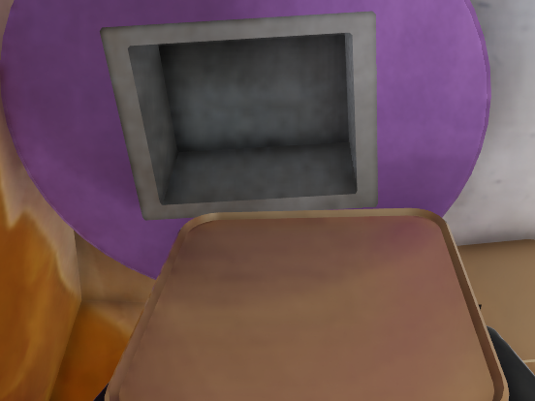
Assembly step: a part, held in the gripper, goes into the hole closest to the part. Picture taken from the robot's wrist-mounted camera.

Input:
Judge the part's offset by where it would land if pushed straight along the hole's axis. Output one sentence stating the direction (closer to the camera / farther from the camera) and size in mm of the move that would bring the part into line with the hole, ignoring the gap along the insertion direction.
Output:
Move it 19 mm closer to the camera.
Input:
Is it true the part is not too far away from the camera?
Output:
No
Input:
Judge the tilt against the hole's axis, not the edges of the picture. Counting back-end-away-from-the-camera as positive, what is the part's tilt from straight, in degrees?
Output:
-8 degrees
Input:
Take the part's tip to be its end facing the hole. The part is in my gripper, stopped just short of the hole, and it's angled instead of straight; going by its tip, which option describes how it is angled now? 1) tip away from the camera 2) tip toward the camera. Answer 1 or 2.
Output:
1
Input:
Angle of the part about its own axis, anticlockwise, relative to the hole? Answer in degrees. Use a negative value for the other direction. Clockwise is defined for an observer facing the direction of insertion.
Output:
0
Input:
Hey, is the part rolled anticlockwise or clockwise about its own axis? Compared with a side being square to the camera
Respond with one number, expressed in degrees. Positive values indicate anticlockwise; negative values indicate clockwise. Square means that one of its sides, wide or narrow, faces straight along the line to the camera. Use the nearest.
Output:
4
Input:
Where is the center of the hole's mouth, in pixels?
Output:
(249, 125)
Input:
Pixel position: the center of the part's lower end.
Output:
(317, 300)
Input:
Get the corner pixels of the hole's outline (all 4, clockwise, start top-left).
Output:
(125, 46), (354, 32), (357, 193), (160, 205)
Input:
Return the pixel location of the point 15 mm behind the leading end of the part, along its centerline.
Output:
(315, 358)
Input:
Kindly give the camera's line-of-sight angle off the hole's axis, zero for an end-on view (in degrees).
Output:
30
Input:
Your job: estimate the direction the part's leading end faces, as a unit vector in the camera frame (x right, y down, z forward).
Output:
[0.03, -0.35, 0.94]
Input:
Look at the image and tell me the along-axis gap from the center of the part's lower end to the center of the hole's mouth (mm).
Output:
34
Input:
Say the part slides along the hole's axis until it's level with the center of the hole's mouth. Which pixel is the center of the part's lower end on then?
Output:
(312, 195)
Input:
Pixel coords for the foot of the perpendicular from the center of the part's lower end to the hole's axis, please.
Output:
(237, 220)
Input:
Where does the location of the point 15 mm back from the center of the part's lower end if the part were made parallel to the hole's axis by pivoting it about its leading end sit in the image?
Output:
(320, 367)
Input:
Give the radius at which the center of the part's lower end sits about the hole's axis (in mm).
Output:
24
